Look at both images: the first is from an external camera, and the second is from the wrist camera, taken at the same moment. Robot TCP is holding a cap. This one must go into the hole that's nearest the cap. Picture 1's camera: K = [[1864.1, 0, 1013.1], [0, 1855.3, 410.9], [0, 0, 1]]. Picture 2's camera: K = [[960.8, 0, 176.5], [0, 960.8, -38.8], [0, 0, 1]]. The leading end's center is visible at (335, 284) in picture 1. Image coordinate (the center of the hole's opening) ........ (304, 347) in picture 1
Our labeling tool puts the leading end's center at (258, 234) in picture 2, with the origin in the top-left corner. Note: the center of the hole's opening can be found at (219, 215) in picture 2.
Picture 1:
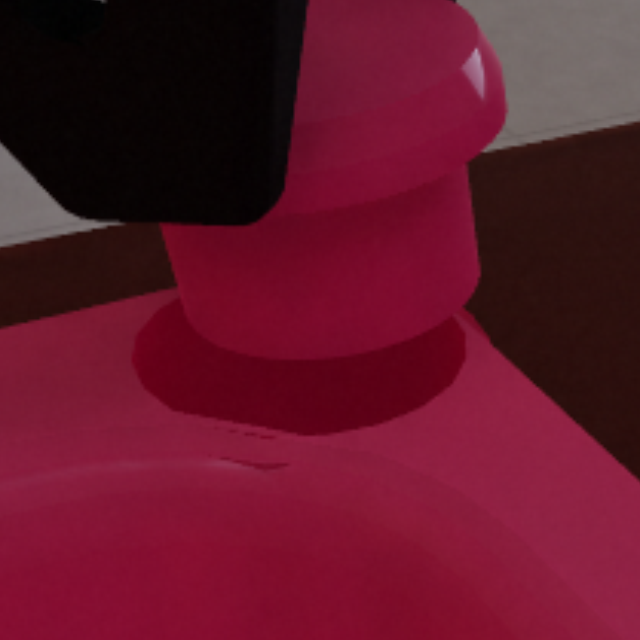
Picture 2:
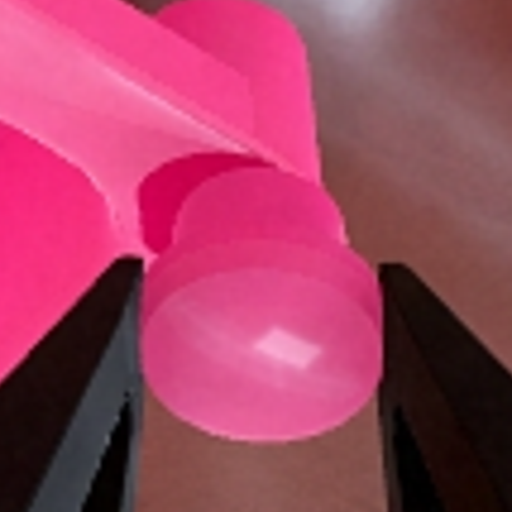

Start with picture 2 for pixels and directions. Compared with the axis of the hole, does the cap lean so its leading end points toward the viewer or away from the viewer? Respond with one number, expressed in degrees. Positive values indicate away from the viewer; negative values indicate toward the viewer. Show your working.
Leading end at (258, 234)
20 mm back along its center line: (260, 360)
If it were straight, that would be at (265, 375)
The difference has a component of 13.7 px toward the viewer
At about 5.34 px/mm, that's 13.7 / 5.34 = 2.6 mm
Its tail end leans asin(2.6 / 20) = 7° that way, so its leading end points away from the viewer
Answer: +7

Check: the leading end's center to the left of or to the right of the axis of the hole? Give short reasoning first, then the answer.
Leading end at (258, 234), hole at (219, 215)
Gap along the axis ≈ 2.9 mm
Pushed straight in, it lands at (257, 217)
Its miss has a component of 38.3 px to the right
Scale that way ≈ 7.56 px/mm
Offset = 38.3 / 7.56 = 5.1 mm
Answer: right

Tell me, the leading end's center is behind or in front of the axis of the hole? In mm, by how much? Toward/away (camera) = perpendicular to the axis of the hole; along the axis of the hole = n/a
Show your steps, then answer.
Picture 2: leading end at (258, 234), hole at (219, 215)
Picture 1: leading end at (335, 284), hole at (304, 347)
Let g be the gap along the axis, d the offset away from picture 2's camera, and s the offset to the right in picture 2
s ≈ 5.1 mm
In picture 2 it looks 2.3 mm out along the axis: 0.75 g + 0.66 d - 0.02 s = 2.3
In picture 1 it looks 4.8 mm out along the axis: 0.84 g - 0.24 d + 0.49 s = 4.8
Solving: g = 2.9 mm, d = 0.4 mm
Answer: behind, 0.4 mm

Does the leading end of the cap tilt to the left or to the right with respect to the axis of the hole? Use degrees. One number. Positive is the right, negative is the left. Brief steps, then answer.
Leading end at (258, 234)
20 mm back along its center line: (260, 360)
If it were straight, that would be at (265, 375)
The difference has a component of 4.4 px to the left
At about 8.95 px/mm, that's 4.4 / 8.95 = 0.5 mm
Its tail end leans asin(0.5 / 20) = 1° that way, so its leading end points to the right
Answer: +1

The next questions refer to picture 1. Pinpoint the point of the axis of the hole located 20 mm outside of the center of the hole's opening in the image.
(290, 111)

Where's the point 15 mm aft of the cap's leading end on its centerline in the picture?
(299, 109)

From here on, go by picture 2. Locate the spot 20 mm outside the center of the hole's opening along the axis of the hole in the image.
(219, 350)

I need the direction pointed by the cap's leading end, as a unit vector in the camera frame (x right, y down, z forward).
[0.07, -0.44, 0.89]

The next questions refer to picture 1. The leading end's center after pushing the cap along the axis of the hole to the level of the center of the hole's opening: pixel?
(336, 315)
